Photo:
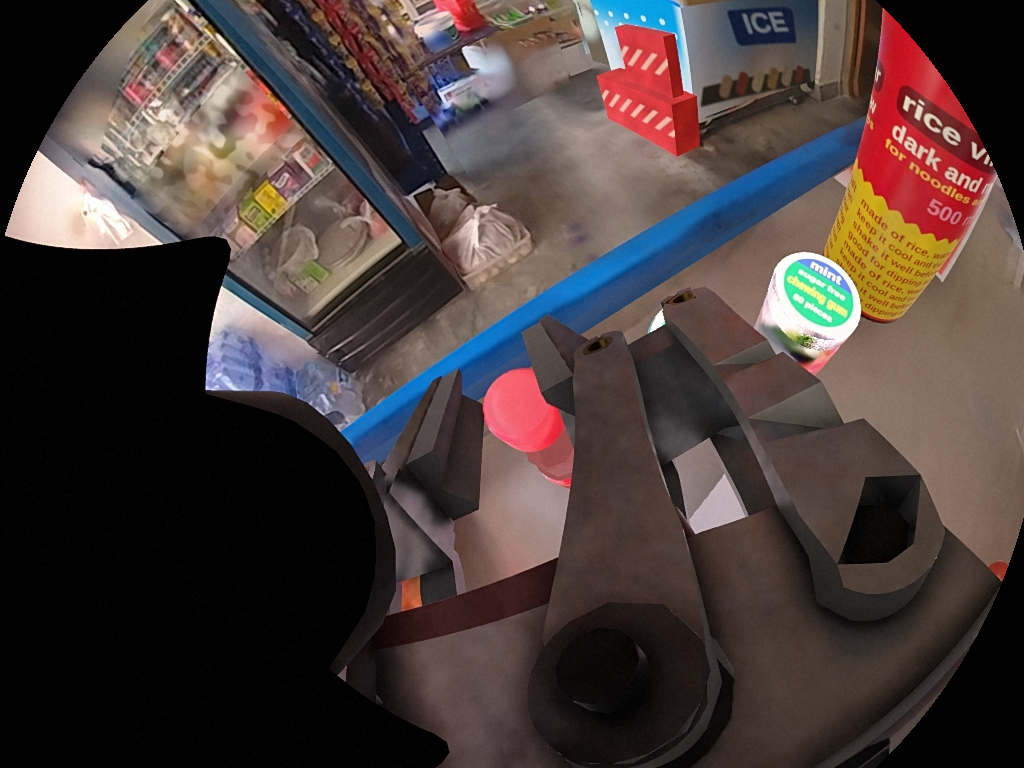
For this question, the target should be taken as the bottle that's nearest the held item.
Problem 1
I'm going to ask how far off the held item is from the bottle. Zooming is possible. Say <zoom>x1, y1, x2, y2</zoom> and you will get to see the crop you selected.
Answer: <zoom>460, 360, 630, 530</zoom>
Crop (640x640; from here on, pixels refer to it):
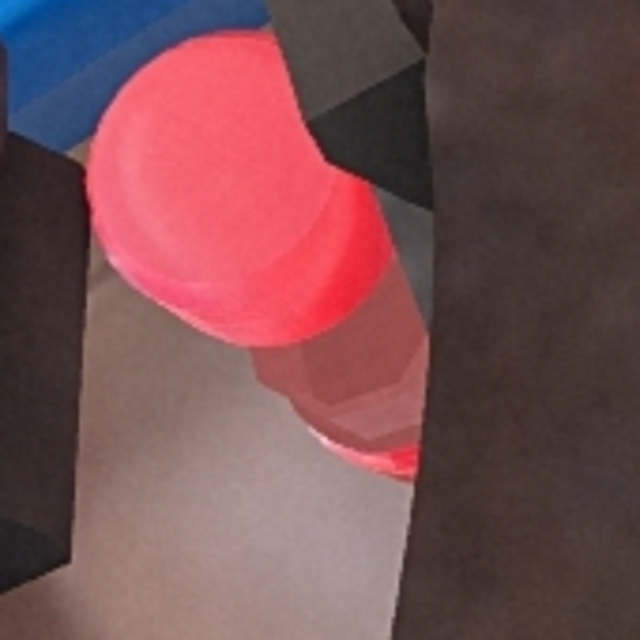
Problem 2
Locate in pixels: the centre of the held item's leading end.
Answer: [270, 215]
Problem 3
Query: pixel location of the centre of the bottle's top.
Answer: [341, 310]
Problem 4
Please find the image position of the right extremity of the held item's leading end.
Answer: [402, 201]
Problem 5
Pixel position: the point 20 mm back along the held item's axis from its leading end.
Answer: [210, 154]
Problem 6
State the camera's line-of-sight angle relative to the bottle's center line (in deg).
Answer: 20°
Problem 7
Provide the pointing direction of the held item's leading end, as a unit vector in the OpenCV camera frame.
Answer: [0.33, 0.37, 0.87]
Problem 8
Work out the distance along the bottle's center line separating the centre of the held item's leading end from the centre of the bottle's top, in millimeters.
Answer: 4.9 mm
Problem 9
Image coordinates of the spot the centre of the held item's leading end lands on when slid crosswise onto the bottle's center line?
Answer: [328, 300]
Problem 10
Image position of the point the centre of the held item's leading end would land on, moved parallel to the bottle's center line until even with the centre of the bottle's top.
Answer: [284, 227]
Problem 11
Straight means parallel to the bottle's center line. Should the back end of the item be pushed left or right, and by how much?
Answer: Left, 2°
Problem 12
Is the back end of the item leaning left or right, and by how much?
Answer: Right, 2°
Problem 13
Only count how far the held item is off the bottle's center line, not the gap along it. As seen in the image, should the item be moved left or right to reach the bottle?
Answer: Right
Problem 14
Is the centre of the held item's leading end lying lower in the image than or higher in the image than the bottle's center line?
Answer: higher
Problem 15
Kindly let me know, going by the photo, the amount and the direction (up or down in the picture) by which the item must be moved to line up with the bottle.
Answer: Down, 10.0 mm
